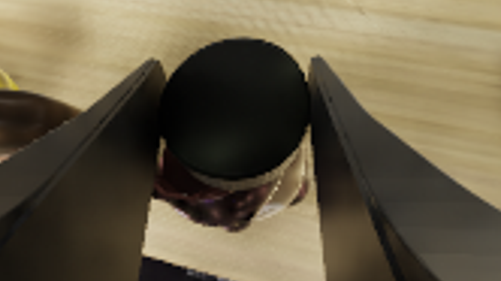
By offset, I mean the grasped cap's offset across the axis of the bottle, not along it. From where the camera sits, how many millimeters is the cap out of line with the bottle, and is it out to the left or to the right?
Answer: 17.9 mm, to the right
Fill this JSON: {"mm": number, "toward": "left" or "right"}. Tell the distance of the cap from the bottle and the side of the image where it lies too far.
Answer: {"mm": 17.9, "toward": "right"}
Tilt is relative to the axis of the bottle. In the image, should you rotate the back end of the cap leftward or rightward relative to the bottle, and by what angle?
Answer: Leftward, 7°
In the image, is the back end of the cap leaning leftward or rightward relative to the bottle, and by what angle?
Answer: Rightward, 7°
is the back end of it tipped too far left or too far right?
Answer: right
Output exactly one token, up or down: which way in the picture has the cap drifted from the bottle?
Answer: up
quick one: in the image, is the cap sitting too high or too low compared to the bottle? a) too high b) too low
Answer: a
